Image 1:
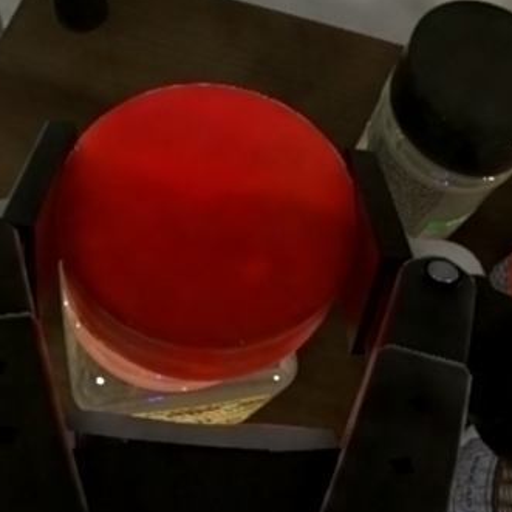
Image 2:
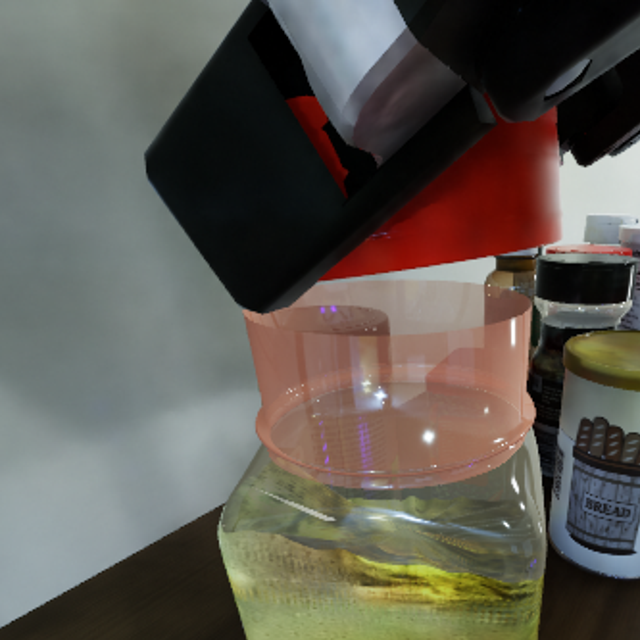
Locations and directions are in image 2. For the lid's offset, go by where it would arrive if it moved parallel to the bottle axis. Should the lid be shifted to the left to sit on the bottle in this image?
Yes
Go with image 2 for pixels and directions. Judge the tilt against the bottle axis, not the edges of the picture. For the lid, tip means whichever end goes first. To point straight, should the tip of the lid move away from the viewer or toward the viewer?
away
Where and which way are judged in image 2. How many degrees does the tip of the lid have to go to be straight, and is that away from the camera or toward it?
4°, away from the camera
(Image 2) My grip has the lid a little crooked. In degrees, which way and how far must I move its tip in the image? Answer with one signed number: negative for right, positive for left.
7°
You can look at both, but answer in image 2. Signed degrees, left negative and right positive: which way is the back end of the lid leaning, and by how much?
-7°
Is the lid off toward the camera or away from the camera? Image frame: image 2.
away from the camera
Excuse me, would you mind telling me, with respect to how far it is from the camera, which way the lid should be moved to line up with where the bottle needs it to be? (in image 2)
Nearer the camera
